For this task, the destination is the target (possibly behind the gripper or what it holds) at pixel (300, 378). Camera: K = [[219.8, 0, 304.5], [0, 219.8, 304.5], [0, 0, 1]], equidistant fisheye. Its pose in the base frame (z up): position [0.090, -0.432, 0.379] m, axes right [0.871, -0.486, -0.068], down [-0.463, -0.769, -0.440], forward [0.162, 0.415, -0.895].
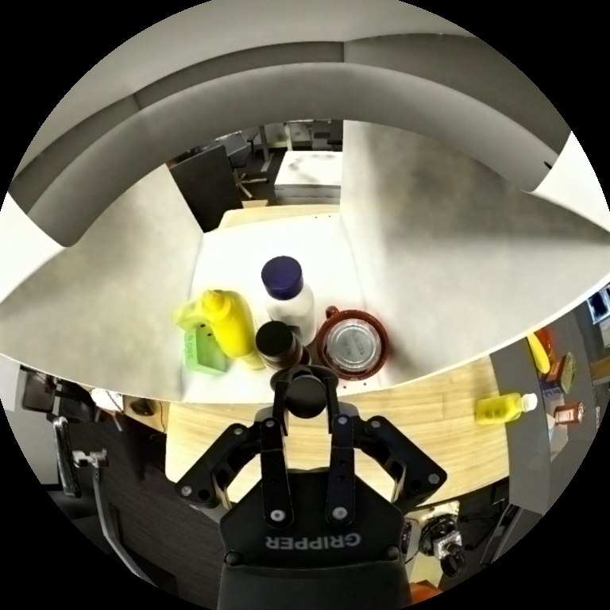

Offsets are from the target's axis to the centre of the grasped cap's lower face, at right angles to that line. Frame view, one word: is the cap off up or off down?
down
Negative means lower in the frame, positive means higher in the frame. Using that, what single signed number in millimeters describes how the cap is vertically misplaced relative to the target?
-13.2 mm
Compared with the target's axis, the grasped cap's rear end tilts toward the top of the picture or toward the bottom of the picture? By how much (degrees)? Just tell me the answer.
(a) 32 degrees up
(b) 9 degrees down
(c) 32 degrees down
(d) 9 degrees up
b
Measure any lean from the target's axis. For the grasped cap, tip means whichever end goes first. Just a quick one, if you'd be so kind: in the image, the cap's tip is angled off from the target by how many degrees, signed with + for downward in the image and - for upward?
-9°
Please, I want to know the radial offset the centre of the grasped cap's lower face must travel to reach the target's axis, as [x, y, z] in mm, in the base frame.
[2.1, 13.9, 0.0]
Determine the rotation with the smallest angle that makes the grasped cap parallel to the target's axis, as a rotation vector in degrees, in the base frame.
[-10, 2, 0]
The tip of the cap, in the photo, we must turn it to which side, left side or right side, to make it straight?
right
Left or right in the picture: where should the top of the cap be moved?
Left
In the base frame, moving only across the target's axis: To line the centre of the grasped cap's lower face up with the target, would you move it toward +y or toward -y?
+y
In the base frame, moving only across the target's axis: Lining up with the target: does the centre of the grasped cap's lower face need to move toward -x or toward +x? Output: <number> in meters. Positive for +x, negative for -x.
0.0021
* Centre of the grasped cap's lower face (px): (306, 393)
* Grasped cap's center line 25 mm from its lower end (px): (306, 397)
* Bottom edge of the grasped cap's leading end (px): (306, 411)
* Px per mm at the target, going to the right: 1.2
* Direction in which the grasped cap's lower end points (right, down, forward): [0.02, 0.29, 0.96]
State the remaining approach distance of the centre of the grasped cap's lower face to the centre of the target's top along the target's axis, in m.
Unclear when looking along the axis: about 0.0000 to 0.0140 m. A side view would settle it.
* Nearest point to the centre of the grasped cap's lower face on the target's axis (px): (300, 377)
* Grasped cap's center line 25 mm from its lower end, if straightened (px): (304, 391)
